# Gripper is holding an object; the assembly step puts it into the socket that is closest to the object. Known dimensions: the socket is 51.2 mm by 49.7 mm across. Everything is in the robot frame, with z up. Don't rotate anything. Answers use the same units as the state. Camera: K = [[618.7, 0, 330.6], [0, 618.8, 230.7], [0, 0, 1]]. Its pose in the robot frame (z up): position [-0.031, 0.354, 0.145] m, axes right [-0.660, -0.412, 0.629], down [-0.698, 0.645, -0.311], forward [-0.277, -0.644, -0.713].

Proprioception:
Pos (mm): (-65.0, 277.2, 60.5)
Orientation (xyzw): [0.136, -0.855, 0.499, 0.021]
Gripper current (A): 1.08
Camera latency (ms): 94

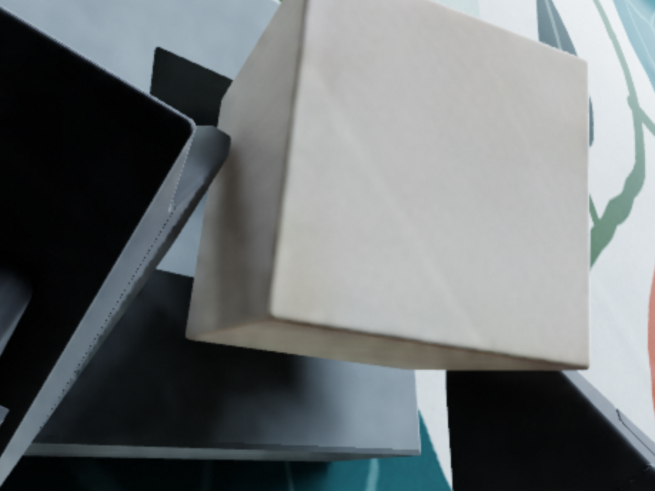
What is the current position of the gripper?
(-65.0, 277.2, 60.5)
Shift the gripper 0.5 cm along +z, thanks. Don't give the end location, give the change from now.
(0.0, 0.0, 5.0)
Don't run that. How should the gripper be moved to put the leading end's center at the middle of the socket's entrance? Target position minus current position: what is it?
(16.5, -7.5, -12.6)
